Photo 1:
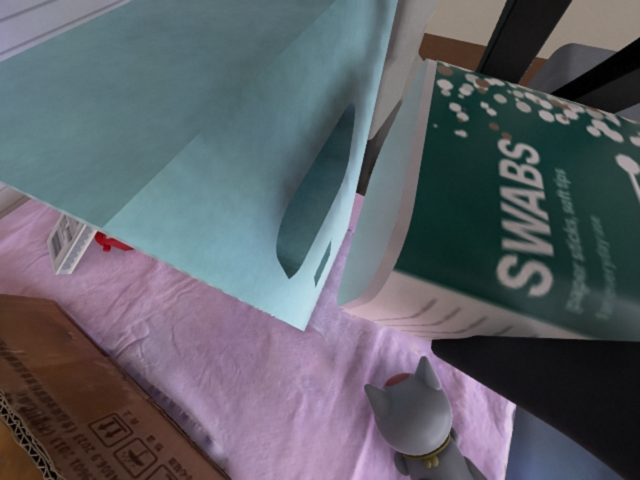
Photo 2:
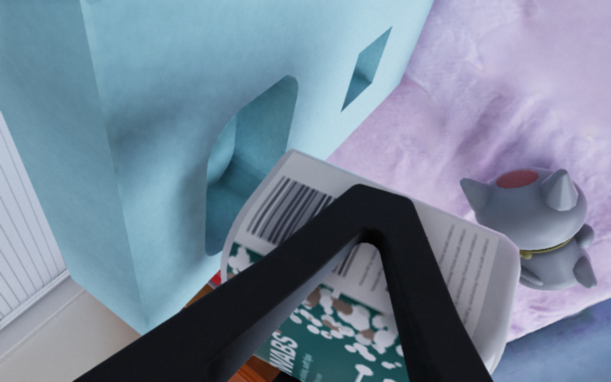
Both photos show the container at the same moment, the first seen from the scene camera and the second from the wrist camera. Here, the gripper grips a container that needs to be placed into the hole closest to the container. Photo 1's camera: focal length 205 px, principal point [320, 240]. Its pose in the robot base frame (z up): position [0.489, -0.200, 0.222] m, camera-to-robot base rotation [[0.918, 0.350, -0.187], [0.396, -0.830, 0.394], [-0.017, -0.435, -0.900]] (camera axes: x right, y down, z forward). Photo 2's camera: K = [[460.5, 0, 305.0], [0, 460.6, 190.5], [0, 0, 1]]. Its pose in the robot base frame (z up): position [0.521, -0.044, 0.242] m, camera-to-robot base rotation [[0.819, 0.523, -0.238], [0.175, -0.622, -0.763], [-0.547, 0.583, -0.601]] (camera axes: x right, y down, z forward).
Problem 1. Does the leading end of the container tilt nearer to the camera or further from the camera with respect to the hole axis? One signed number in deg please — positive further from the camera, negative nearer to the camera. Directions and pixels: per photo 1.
-8.9
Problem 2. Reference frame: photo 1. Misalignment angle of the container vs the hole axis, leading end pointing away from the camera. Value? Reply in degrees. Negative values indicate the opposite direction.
-8.9
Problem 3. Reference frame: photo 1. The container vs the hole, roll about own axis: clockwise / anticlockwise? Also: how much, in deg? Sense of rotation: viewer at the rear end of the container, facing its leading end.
1.0° anticlockwise
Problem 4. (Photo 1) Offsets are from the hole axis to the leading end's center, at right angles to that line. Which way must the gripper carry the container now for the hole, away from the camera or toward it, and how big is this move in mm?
Away from the camera, 16.9 mm.
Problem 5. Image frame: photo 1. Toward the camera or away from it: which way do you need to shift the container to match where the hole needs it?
Away
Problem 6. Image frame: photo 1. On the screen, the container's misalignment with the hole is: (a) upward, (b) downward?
(a) upward
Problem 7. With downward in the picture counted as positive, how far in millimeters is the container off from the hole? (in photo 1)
-6.3 mm
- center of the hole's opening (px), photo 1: [323, 193]
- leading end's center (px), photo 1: [376, 189]
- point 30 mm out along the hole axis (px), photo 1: [403, 220]
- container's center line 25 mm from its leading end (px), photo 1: [466, 218]
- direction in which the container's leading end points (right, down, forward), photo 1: [-0.94, -0.33, 0.03]
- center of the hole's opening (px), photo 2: [250, 173]
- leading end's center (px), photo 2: [261, 251]
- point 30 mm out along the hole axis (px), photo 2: [329, 225]
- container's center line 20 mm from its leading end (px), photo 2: [323, 280]
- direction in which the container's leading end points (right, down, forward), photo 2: [-0.89, -0.39, 0.23]
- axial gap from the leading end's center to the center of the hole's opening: 0.0182 m
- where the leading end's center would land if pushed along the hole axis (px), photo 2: [213, 217]
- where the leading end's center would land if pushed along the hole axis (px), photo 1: [315, 169]
